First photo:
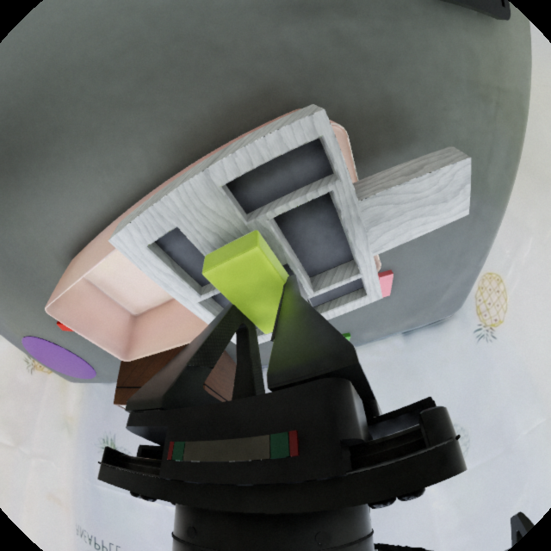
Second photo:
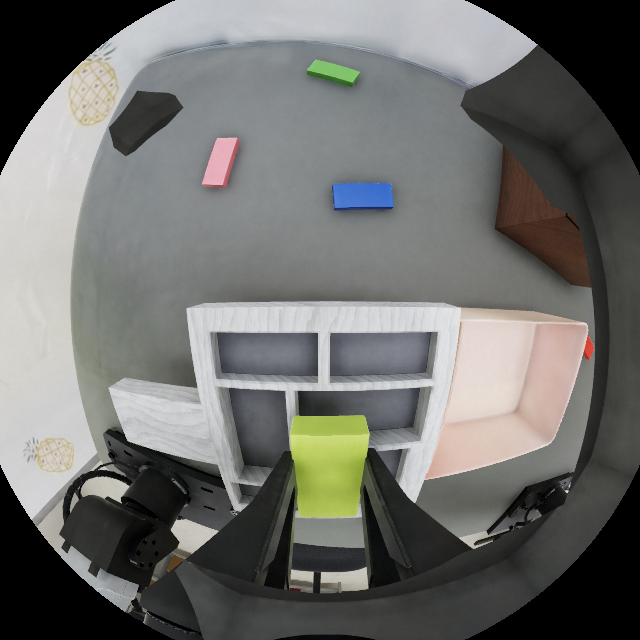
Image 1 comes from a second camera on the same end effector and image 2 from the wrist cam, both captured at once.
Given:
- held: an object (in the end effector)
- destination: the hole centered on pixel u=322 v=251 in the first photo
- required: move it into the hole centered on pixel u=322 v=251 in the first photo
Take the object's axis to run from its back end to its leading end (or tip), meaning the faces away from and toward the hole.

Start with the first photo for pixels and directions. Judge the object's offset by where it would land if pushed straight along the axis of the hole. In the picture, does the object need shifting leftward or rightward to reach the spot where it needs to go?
It needs shifting rightward.
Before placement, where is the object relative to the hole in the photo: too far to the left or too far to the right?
It's too far to the left.
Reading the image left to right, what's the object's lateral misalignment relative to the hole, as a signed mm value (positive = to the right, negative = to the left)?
-34.3 mm
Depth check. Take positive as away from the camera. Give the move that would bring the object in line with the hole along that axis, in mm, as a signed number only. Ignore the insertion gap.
-4.1
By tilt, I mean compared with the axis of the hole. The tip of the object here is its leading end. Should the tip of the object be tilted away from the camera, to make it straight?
No
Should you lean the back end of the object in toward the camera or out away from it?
away
